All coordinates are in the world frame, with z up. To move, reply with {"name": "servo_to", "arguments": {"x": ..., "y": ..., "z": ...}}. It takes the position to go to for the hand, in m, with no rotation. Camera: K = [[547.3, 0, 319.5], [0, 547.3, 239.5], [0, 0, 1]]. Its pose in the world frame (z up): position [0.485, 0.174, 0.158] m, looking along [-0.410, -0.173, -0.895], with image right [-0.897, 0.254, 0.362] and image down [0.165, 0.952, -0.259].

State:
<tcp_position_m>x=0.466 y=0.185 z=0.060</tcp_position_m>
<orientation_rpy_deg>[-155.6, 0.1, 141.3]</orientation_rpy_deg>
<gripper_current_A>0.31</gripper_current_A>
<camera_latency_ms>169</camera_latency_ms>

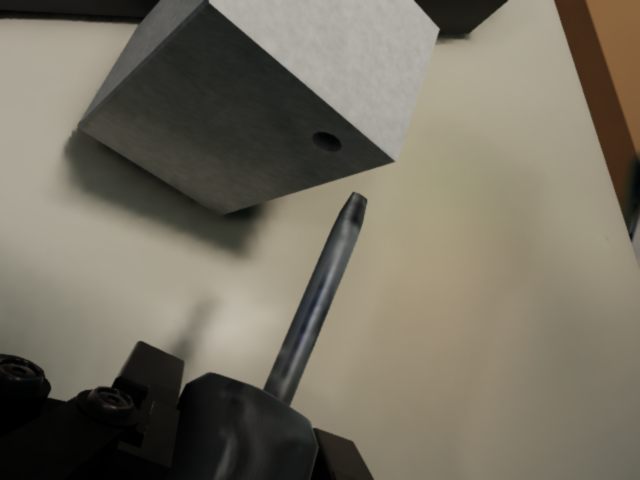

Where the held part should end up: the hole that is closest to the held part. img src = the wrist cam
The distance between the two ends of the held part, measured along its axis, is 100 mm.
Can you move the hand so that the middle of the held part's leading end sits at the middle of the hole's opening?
{"name": "servo_to", "arguments": {"x": 0.466, "y": 0.171, "z": 0.054}}
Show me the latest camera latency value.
169 ms
